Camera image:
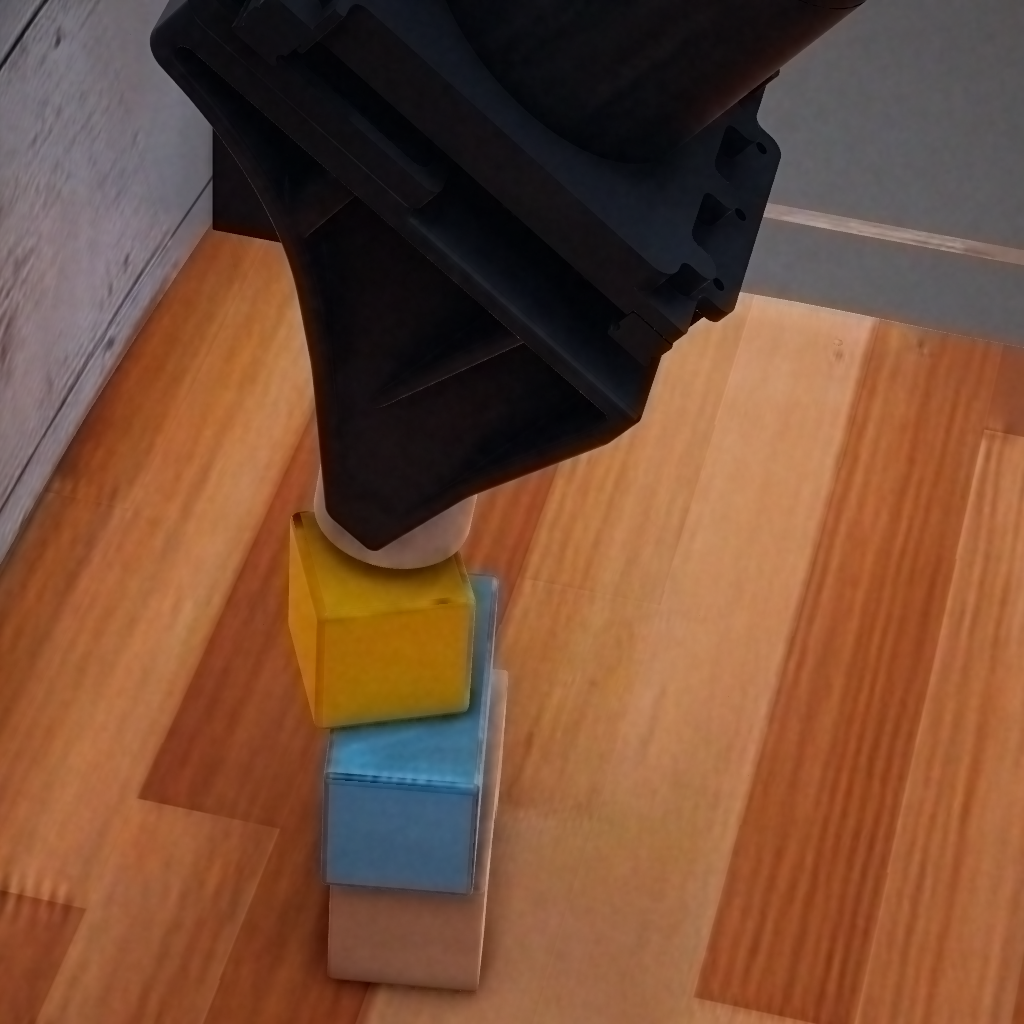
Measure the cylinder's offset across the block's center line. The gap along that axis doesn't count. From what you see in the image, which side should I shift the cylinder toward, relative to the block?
The left
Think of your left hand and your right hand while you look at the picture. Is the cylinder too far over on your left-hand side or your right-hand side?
It's too far over on the right-hand side.
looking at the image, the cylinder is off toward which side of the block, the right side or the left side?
the right side
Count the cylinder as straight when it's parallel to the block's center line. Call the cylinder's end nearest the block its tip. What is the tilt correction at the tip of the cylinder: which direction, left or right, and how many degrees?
Right, 6.4°
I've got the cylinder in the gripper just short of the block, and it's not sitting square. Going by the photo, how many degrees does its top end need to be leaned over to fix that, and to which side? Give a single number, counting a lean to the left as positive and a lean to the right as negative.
6.4°
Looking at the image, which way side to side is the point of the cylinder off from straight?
Left
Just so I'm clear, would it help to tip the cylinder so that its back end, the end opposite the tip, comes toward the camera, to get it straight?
No
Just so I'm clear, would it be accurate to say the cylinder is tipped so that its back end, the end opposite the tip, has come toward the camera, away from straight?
Yes
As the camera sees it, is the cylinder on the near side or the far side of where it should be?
the far side
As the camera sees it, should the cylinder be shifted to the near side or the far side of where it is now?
the near side
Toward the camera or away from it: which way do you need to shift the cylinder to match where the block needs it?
Toward
